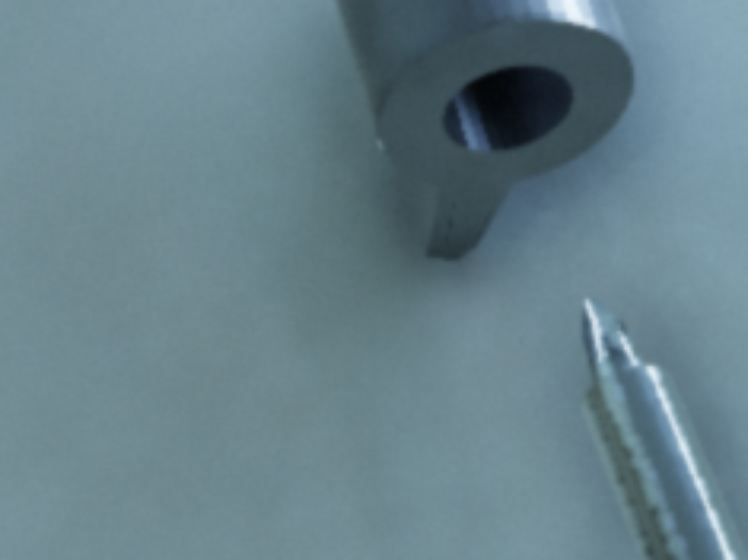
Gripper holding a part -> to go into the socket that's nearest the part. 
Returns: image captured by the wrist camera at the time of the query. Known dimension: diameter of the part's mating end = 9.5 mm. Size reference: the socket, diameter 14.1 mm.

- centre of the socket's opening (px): [508, 109]
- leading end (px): [589, 300]
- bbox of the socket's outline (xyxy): [443, 65, 573, 151]
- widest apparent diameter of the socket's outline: 134 px
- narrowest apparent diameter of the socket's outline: 79 px
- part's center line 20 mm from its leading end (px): [654, 466]
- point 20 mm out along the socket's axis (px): [563, 275]
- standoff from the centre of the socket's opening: 23.8 mm
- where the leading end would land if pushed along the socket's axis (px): [523, 102]

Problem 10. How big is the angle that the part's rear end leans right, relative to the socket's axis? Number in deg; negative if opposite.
3

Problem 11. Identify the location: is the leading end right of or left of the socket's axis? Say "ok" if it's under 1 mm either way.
right

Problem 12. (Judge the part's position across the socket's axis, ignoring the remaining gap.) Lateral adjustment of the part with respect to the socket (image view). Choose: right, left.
Left

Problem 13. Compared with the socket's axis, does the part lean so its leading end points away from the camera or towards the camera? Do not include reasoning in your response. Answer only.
away

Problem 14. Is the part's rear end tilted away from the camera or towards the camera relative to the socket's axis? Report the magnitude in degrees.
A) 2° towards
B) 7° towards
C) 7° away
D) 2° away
B

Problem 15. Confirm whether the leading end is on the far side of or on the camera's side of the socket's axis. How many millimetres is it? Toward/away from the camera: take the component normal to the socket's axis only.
camera's side, 0.4 mm
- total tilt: 7°
